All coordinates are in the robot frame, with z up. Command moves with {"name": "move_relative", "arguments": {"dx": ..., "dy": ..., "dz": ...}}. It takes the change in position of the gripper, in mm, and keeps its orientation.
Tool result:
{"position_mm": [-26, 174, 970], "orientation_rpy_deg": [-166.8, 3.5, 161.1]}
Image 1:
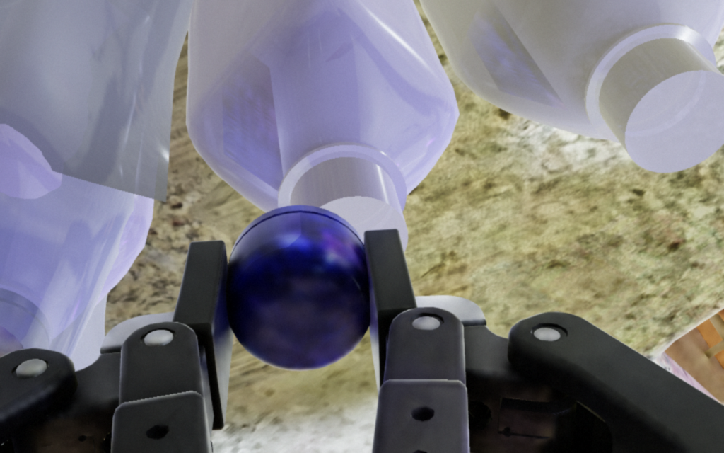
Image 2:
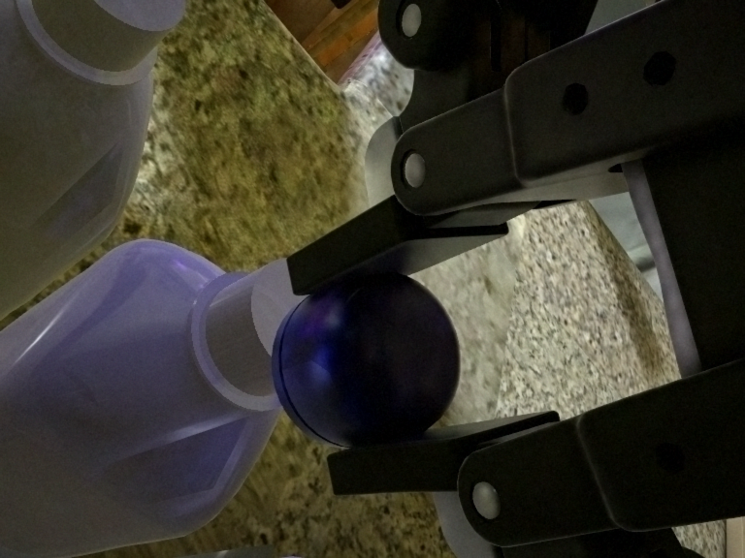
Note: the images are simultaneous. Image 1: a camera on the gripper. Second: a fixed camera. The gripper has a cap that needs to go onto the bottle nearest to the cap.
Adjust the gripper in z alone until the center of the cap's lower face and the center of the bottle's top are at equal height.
{"name": "move_relative", "arguments": {"dx": 0, "dy": 0, "dz": -9}}

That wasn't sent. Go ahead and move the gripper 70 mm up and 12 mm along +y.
{"name": "move_relative", "arguments": {"dx": 0, "dy": 12, "dz": 70}}
